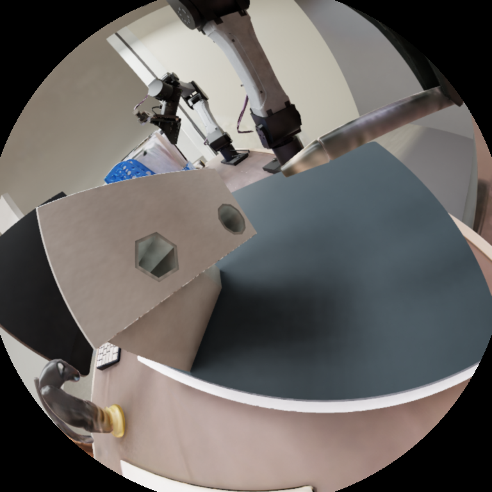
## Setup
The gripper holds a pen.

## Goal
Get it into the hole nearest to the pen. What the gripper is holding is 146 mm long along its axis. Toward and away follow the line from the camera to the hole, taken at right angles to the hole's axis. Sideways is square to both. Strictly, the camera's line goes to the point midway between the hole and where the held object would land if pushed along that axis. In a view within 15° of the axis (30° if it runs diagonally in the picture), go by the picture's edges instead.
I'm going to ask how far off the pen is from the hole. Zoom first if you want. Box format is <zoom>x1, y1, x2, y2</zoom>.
<zoom>180, 110, 380, 310</zoom>
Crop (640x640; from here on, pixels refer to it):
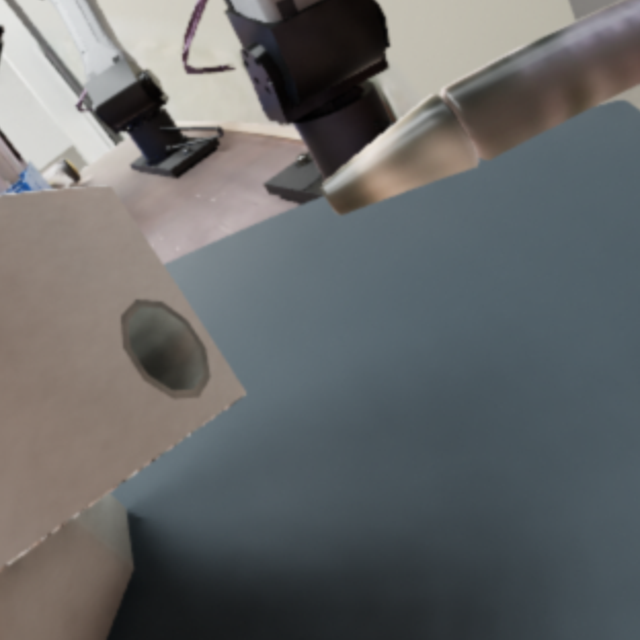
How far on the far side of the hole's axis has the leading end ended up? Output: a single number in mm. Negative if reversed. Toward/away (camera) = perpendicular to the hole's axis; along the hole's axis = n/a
+2
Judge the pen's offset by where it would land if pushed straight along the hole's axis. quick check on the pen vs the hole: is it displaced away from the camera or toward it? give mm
away from the camera, 2 mm
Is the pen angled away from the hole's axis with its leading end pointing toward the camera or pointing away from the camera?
toward
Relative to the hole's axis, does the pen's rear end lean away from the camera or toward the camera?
away
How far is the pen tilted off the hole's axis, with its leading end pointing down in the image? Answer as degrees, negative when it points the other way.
-5
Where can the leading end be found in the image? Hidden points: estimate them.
[329, 201]
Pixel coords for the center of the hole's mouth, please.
[167, 347]
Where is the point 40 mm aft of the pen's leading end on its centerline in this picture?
[613, 49]
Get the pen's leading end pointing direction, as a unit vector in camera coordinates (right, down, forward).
[-0.78, 0.40, 0.47]
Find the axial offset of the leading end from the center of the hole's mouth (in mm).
30 mm
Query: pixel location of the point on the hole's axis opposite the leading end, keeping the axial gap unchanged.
[338, 222]
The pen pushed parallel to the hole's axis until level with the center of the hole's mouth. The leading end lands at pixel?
[163, 327]
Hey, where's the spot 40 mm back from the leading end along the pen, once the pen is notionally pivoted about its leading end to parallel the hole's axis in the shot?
[613, 14]
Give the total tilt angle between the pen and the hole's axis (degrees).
10°
